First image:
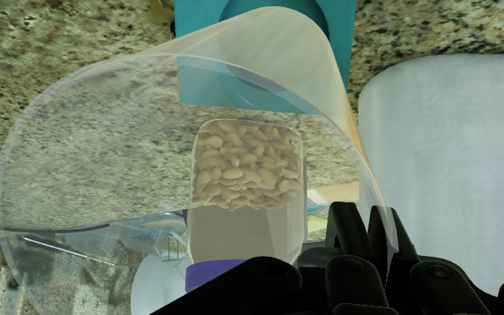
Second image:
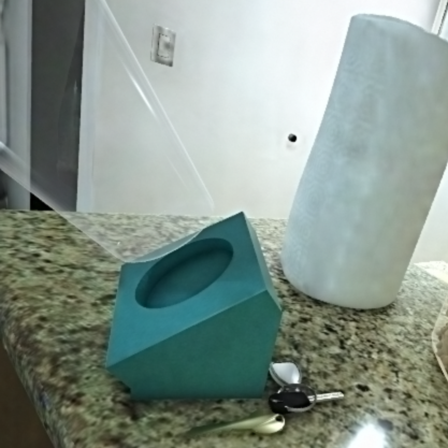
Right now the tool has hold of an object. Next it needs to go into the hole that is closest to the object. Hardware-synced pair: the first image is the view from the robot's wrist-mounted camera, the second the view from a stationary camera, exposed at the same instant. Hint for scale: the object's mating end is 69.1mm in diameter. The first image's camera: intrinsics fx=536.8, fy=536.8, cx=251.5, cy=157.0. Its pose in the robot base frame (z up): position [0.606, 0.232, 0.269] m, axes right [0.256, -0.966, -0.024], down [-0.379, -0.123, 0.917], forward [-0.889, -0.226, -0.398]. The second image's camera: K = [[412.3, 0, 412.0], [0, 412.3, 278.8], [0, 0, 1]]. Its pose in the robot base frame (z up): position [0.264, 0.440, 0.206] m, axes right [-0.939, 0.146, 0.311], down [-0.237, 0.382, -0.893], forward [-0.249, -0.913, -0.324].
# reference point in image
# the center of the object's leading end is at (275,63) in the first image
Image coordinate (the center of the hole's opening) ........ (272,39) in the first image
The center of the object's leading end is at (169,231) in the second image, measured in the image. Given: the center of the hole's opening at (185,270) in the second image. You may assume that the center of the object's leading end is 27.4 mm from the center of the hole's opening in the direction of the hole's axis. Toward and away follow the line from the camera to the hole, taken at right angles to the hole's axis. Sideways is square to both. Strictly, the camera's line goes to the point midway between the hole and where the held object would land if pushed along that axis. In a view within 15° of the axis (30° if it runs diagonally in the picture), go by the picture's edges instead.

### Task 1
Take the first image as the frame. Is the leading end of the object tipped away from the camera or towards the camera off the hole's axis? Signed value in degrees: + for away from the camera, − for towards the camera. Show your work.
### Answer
If it were straight, the object would be seen about 20° from end-on
It's seen about 18° from end-on
Its rear end leans 20 - 18 = 2° towards the camera, so its leading end points away from the camera
=> 2

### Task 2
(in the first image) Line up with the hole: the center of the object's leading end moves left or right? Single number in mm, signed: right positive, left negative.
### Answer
-8.3

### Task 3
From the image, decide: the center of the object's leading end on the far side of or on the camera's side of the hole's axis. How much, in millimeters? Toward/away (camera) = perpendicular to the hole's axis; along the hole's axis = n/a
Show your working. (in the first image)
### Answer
The first image: leading end at (275,63), hole at (272,39)
The second image: leading end at (169,231), hole at (185,270)
Let g be the gap along the axis, d the offset away from the first image's camera, and s the offset to the right in the first image
s ≈ 8.3 mm
In the first image it looks 11.3 mm out along the axis: 0.3 g + 0.95 d - 0.04 s = 11.3
In the second image it looks 26.1 mm out along the axis: 0.89 g - 0.3 d + 0.35 s = 26.1
Solving: g = 27.3 mm, d = 3.6 mm
=> far side, 3.6 mm
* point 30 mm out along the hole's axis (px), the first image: (264,53)
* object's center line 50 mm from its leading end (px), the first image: (262,93)
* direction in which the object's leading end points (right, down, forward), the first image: [0.17, -0.44, 0.88]
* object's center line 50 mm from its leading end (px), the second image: (113,164)
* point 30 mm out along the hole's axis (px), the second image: (157,236)
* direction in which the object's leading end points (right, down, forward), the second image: [0.25, 0.70, 0.67]
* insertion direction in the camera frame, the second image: [0.23, 0.70, 0.67]
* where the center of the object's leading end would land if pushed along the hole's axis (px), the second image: (193,261)
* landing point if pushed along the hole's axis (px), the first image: (281,49)

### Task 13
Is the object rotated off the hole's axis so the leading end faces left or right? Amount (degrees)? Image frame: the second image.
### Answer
right, 1°
